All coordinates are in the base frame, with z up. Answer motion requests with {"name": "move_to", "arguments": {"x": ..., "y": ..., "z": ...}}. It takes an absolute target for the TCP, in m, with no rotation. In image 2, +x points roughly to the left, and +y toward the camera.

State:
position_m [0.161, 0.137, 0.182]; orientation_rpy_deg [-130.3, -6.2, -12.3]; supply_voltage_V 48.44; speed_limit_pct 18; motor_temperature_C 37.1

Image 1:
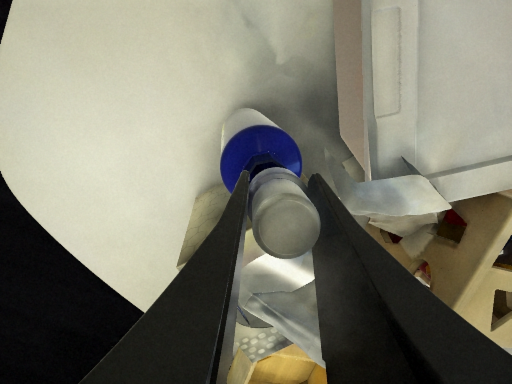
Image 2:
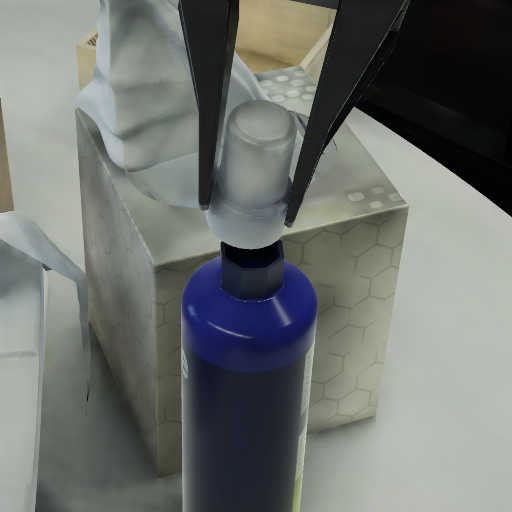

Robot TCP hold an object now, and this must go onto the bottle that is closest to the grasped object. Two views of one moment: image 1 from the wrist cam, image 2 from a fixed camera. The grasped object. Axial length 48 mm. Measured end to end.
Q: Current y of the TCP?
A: 0.137 m

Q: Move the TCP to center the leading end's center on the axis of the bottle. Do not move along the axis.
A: {"name": "move_to", "arguments": {"x": 0.159, "y": 0.142, "z": 0.182}}

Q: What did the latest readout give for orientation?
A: [-130.3, -6.2, -12.3]
